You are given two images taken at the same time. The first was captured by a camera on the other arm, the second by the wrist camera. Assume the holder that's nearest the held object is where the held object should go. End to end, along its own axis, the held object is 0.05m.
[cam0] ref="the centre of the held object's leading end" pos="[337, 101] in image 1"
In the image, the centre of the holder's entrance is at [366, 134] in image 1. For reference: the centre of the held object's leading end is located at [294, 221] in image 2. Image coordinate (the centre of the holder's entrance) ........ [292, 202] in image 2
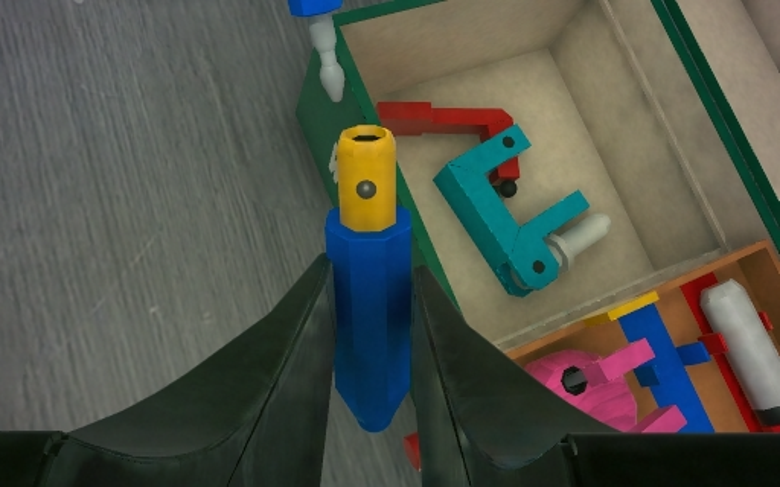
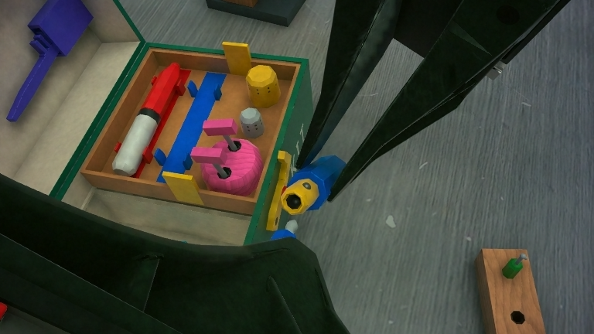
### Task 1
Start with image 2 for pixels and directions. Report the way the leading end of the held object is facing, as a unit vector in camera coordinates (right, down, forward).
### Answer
[0.20, -0.29, 0.94]

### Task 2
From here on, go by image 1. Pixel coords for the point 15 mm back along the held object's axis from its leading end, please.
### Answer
[320, 21]

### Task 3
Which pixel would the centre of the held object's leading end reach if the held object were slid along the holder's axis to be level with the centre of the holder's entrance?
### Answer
[339, 128]

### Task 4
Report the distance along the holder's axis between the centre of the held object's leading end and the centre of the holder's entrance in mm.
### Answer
5.4 mm

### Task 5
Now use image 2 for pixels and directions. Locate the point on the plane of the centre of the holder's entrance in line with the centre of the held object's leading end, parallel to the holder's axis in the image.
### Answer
[298, 217]

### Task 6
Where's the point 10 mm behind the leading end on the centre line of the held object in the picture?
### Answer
[288, 232]

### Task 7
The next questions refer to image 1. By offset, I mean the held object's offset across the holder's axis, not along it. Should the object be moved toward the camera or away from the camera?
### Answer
toward the camera

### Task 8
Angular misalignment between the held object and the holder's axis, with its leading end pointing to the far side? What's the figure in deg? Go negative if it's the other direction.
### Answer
1
